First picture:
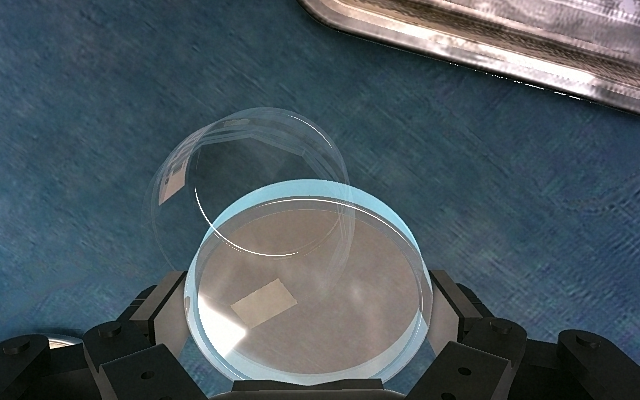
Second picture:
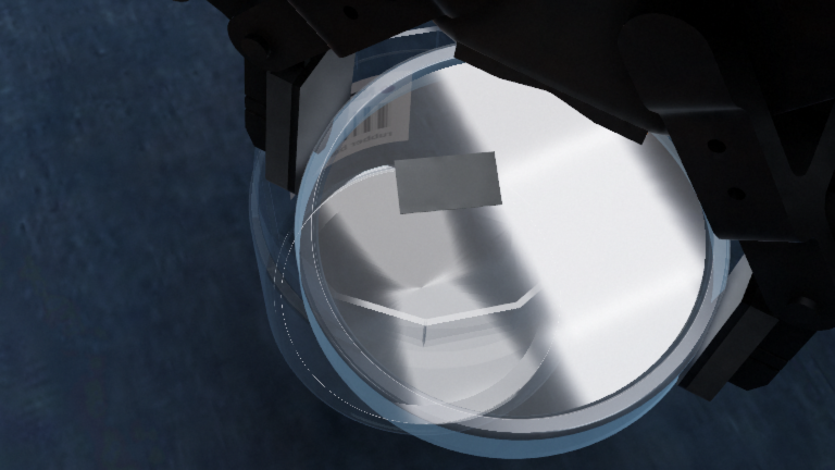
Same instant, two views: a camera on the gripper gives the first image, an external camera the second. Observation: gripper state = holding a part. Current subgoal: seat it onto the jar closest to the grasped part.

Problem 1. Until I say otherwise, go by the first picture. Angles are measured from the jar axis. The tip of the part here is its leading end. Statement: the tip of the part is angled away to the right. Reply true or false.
false
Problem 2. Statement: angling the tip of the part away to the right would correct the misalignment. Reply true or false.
true
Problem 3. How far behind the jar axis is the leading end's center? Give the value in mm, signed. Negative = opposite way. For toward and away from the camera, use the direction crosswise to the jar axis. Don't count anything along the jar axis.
9.6
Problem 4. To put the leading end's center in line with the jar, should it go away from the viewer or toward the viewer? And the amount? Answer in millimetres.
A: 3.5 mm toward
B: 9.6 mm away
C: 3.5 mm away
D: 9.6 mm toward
D
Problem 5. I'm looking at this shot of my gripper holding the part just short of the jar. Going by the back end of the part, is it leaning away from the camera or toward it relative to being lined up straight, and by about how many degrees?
Away from the camera, 4.4°
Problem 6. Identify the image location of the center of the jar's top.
(245, 235)
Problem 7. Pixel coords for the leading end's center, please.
(309, 287)
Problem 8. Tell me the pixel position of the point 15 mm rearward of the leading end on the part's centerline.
(308, 313)
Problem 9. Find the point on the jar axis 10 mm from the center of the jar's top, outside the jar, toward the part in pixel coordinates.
(240, 246)
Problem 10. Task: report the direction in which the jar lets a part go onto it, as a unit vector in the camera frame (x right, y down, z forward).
[0.02, -0.30, 0.95]
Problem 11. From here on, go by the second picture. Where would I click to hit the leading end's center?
(505, 252)
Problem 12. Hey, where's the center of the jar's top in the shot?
(432, 164)
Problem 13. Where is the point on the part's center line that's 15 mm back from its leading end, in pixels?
(512, 221)
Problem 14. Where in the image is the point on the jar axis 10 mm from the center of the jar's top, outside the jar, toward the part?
(434, 139)
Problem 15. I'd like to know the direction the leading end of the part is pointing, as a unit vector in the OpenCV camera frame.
[-0.01, 0.39, 0.92]
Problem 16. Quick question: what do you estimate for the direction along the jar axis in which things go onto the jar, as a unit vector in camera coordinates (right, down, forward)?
[-0.04, 0.47, 0.88]
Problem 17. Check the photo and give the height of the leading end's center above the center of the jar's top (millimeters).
9.0 mm
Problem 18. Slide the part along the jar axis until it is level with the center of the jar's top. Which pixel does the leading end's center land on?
(501, 271)
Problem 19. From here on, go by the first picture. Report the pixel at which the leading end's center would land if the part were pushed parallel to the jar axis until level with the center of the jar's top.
(310, 275)
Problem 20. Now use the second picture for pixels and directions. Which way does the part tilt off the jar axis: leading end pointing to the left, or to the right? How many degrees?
Right, 0.6°
